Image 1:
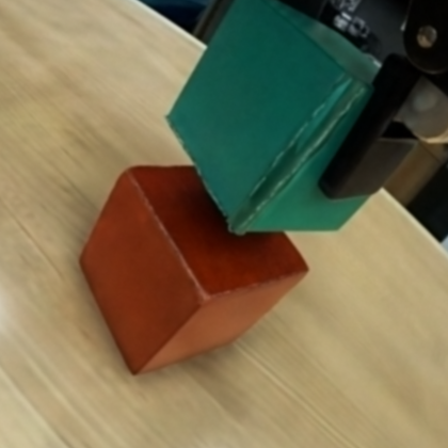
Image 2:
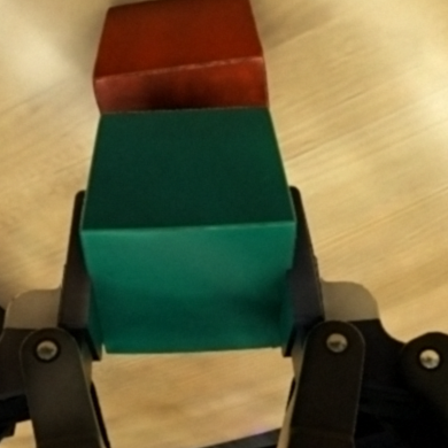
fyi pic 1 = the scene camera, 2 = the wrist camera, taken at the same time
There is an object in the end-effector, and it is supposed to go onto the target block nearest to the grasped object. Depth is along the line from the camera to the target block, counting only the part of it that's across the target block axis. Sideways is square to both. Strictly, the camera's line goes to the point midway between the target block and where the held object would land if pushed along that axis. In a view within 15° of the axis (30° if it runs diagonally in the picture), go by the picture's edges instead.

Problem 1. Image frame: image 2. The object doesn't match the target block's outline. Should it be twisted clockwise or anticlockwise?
anticlockwise
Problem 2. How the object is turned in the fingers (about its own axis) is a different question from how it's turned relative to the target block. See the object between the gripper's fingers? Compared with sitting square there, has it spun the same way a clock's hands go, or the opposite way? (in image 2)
It has spun the opposite way to a clock's hands, by 2°.
